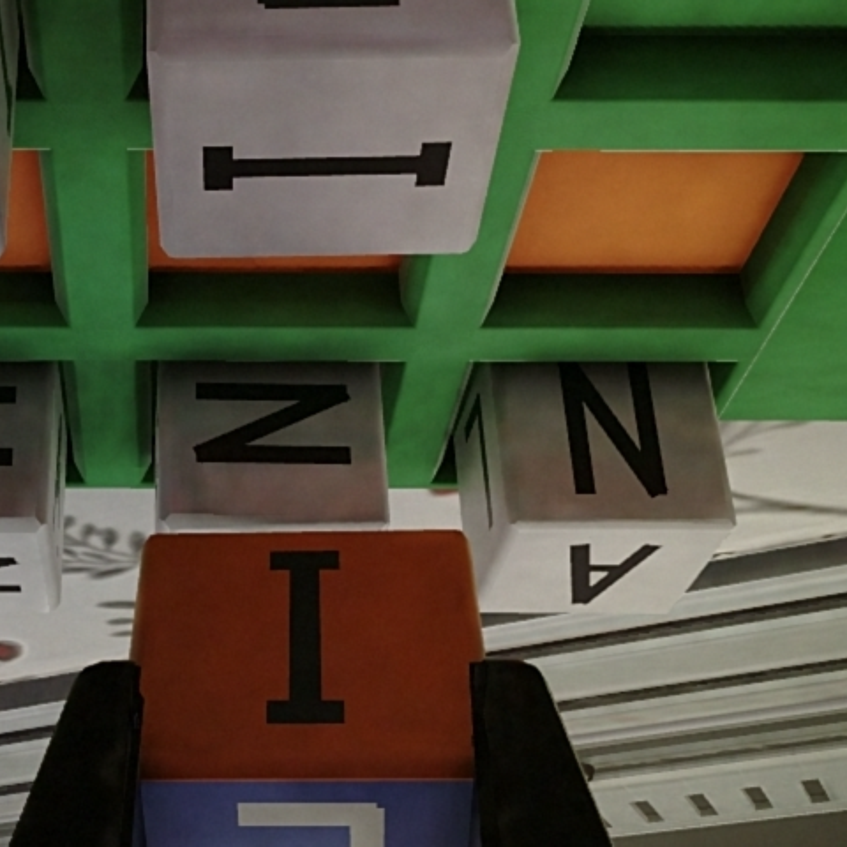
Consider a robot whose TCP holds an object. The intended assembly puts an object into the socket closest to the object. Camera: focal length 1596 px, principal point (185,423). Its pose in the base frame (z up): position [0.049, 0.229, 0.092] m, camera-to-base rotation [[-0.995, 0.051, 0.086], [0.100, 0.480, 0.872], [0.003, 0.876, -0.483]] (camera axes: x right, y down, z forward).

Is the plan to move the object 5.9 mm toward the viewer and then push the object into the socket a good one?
Not yet. That move goes the wrong way. Swing the object's rear end 26° away from the viewer, pivoting on its leading end. Turn it 5° clockwise, as seen from its rear end. Move the object 5.9 mm away from the viewer. Then slide it straight in.
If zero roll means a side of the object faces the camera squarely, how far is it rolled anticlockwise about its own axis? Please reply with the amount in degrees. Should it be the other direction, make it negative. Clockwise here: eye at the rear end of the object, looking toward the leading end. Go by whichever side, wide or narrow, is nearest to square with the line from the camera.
1
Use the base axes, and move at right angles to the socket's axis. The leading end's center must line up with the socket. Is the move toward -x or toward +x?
+x
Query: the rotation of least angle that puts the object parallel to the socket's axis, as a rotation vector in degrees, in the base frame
[-26, -1, 0]
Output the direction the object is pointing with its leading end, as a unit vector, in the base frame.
[-0.02, 0.44, -0.90]
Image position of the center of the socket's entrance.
(282,247)
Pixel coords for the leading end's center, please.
(307,641)
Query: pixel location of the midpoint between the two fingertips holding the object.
(309,728)
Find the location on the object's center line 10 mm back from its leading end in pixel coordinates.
(308,756)
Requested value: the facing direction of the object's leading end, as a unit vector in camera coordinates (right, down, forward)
[0.06, -0.57, 0.82]
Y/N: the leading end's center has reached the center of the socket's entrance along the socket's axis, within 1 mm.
No
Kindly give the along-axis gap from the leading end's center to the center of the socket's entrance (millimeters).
35.3
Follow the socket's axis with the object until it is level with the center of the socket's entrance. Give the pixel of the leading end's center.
(289,201)
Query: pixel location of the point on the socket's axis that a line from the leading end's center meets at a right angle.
(299,673)
